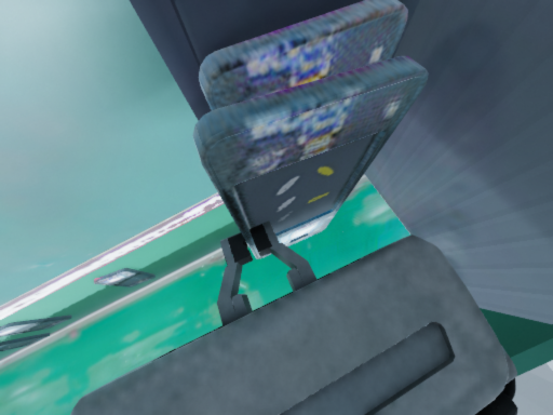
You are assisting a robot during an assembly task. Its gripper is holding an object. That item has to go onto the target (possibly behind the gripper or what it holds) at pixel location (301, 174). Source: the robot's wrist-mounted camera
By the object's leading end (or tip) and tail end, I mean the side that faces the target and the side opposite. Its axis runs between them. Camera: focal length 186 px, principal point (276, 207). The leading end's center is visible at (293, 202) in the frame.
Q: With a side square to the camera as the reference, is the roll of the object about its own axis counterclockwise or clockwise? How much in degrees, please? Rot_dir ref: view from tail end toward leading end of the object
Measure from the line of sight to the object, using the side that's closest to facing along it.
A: Clockwise, 16°

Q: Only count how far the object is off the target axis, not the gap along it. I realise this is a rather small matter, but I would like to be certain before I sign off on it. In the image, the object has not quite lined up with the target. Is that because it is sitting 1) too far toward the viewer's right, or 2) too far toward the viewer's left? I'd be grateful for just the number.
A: 2

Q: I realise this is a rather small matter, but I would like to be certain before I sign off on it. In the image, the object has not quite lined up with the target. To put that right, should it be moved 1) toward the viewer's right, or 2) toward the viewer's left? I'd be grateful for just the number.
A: 1

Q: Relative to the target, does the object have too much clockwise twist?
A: Yes.

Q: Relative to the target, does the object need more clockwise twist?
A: No.

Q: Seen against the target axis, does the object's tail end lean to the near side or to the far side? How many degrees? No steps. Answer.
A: Near side, 1°
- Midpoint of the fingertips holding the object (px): (245, 231)
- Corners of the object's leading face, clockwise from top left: (180, 116), (419, 48), (319, 222), (253, 251)
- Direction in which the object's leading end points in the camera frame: [-0.41, -0.82, 0.40]
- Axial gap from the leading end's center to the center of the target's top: 18.3 mm
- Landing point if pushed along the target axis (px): (283, 183)
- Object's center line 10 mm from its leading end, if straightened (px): (299, 214)
